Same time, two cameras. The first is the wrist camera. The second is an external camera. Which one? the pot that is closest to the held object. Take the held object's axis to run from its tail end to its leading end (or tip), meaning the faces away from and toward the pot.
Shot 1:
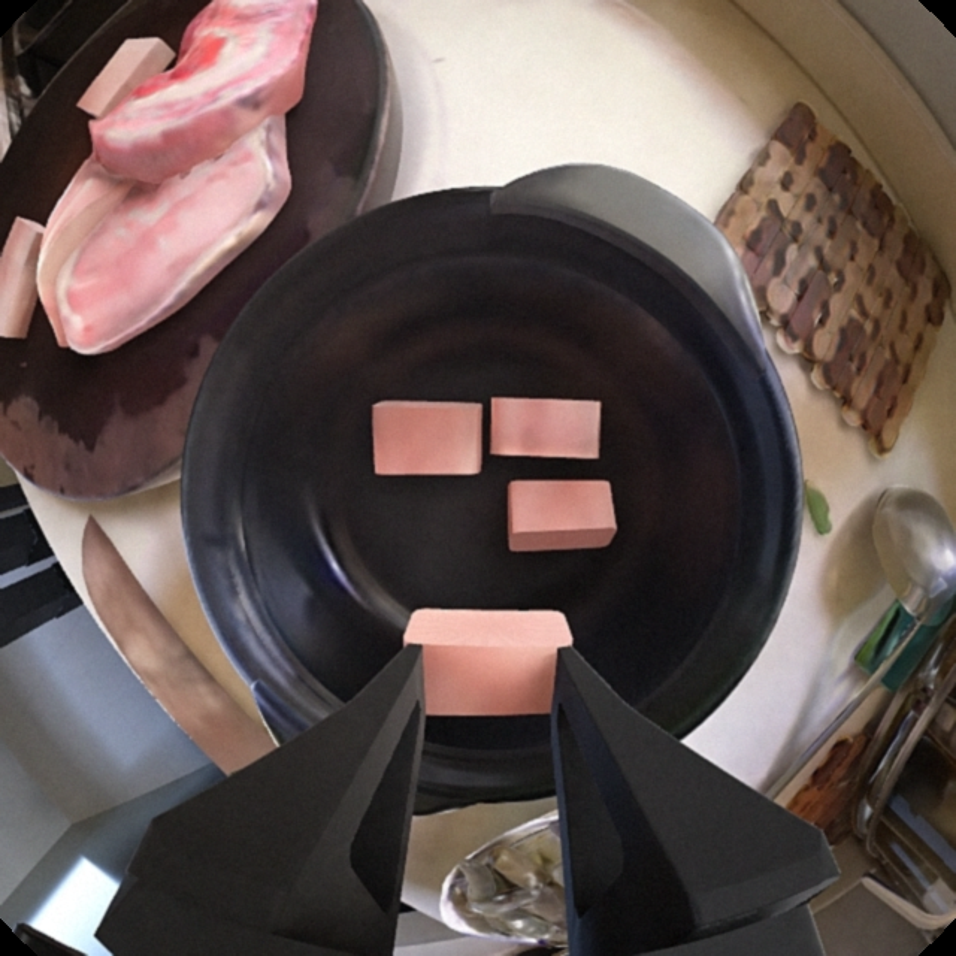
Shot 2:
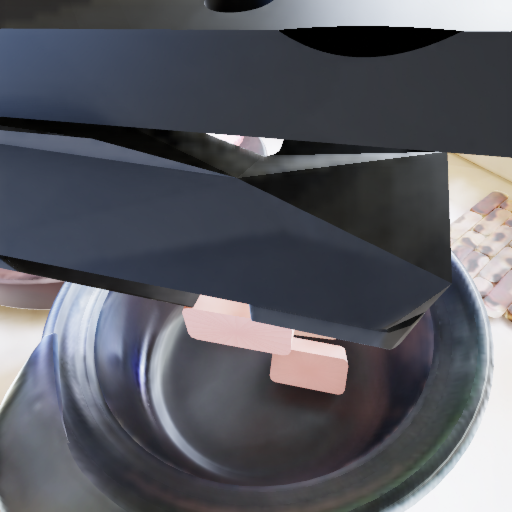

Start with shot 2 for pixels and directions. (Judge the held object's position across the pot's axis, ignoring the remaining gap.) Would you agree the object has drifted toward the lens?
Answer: Yes
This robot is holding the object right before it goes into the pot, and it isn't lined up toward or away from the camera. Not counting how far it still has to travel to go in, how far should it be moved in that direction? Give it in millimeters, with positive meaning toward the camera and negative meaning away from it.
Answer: -27 mm
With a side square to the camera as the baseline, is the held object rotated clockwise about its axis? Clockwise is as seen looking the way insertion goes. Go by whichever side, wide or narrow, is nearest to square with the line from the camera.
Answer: yes
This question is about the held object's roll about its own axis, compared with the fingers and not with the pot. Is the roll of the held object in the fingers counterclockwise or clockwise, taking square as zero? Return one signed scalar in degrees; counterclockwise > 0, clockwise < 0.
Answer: +1
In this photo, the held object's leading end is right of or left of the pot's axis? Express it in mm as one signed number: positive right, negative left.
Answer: -7
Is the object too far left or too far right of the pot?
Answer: left
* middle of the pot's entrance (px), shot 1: (479, 546)
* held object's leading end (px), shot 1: (488, 643)
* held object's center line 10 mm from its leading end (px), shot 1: (488, 663)
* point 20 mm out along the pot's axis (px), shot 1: (476, 576)
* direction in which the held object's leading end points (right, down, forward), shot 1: [0.03, -0.14, 0.99]
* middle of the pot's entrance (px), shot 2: (256, 276)
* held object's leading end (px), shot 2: (245, 325)
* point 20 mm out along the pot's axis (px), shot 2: (254, 243)
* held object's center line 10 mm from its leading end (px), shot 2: (243, 309)
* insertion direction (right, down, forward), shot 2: [0.04, 0.72, 0.69]
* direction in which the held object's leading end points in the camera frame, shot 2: [0.03, 0.74, 0.68]
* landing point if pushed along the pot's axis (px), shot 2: (245, 326)
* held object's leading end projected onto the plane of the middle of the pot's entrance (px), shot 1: (488, 642)
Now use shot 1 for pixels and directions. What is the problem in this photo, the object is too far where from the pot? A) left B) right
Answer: B
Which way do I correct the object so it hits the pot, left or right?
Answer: left
